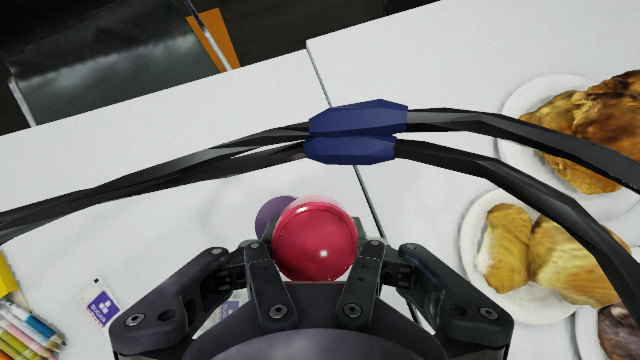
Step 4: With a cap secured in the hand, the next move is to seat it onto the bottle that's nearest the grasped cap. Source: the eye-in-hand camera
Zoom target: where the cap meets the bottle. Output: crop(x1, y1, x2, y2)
crop(250, 170, 430, 350)
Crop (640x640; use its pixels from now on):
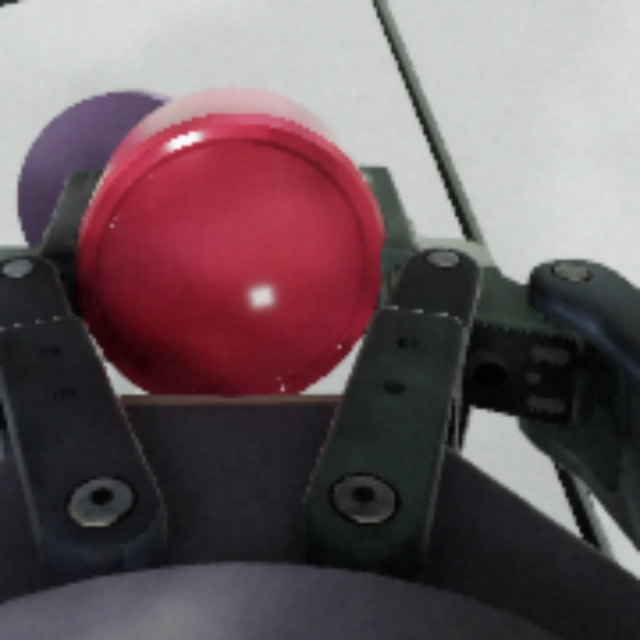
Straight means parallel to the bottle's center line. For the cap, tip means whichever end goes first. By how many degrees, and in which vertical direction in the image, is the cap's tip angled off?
18° up
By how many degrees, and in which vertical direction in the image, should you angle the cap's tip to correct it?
18° down
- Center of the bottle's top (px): (119, 193)
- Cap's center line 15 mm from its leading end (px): (230, 245)
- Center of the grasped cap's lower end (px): (229, 218)
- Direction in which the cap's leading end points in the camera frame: [-0.03, -0.13, 0.99]
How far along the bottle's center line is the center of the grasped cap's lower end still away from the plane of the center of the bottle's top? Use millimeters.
Unclear from nearly end-on: about 8 to 29 mm. A look from the side would help.
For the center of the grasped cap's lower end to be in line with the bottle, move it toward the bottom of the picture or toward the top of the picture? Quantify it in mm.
4.9 mm up
